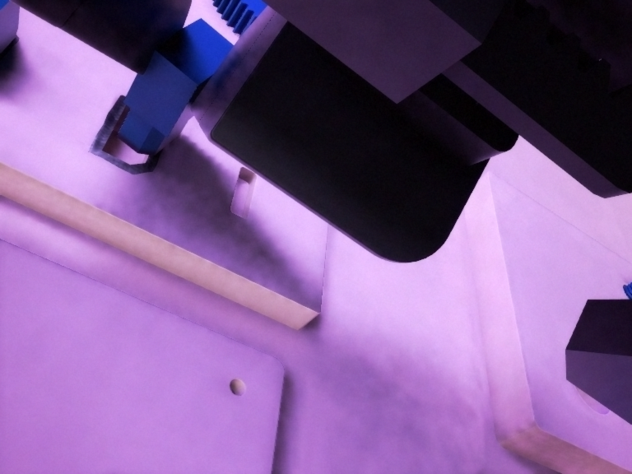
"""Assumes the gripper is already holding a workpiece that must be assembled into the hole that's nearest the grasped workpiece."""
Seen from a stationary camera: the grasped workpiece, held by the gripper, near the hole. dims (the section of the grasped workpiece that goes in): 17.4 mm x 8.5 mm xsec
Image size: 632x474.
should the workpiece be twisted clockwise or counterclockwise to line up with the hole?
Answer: counterclockwise

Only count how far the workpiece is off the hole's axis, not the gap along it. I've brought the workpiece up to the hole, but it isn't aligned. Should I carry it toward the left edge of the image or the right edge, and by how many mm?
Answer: The left edge, 3.1 mm

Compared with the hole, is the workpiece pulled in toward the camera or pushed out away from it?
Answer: Pushed out

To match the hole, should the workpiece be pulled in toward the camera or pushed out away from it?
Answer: Pulled in

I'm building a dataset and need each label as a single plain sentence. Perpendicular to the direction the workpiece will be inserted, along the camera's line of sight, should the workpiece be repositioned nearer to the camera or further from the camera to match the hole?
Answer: It should be repositioned nearer to the camera.
